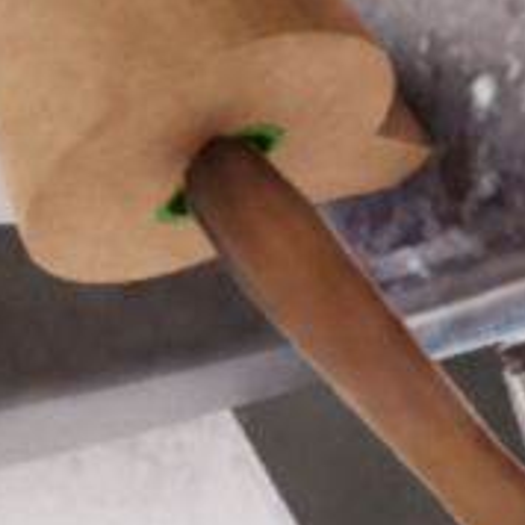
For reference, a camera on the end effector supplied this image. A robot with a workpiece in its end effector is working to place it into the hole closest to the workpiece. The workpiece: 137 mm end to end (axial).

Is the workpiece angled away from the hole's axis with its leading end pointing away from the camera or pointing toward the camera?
toward
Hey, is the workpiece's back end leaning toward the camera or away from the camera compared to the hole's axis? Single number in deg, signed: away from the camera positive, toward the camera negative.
3
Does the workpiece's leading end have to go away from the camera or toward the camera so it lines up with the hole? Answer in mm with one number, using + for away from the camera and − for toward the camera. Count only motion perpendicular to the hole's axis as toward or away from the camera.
15
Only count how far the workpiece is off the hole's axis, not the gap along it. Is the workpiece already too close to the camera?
Yes
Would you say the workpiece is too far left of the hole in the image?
Yes
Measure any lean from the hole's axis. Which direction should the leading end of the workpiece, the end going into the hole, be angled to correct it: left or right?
right
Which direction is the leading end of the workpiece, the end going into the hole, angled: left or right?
left
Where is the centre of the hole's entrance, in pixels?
(219, 176)
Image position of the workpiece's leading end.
(199, 151)
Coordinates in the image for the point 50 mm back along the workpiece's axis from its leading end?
(386, 375)
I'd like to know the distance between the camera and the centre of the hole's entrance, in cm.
16.7 cm
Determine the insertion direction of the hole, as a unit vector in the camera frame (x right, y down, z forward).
[-0.47, -0.75, 0.46]
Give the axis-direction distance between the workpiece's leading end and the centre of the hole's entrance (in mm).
1 mm
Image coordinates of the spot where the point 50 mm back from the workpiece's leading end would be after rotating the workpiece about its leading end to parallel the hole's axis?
(338, 405)
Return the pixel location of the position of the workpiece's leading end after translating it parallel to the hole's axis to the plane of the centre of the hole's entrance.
(197, 147)
